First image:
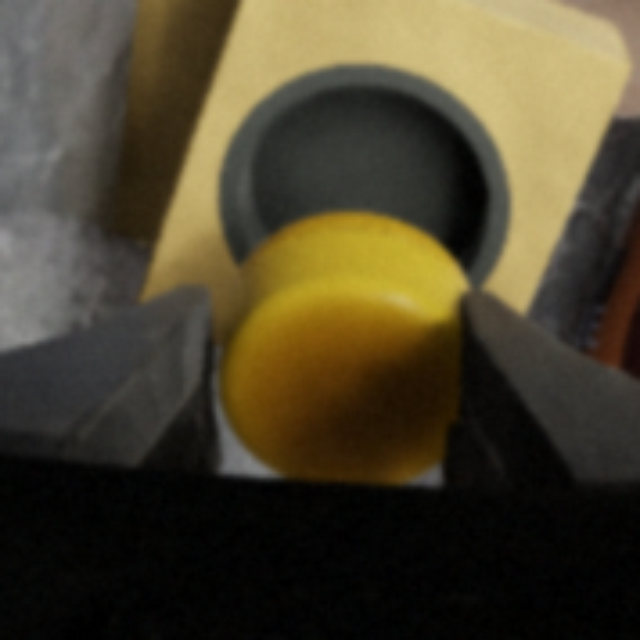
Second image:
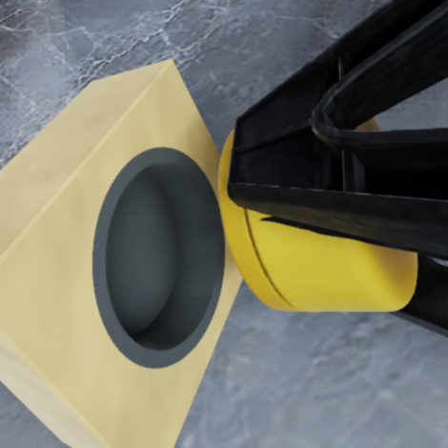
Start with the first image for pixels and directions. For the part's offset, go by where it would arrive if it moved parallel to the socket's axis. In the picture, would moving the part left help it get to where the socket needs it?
Yes
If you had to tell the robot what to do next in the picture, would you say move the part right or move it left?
I'd say move it left.
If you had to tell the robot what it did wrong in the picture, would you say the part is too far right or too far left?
I'd say it's too far right.
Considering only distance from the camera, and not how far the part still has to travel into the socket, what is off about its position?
It is too far from the camera
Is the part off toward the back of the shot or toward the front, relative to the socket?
Toward the back
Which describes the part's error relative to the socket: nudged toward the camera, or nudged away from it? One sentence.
It's nudged away from the camera.
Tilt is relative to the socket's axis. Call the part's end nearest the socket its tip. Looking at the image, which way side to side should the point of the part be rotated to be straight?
Right
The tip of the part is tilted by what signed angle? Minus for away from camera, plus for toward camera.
+6°
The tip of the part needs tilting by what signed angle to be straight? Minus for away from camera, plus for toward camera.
-6°
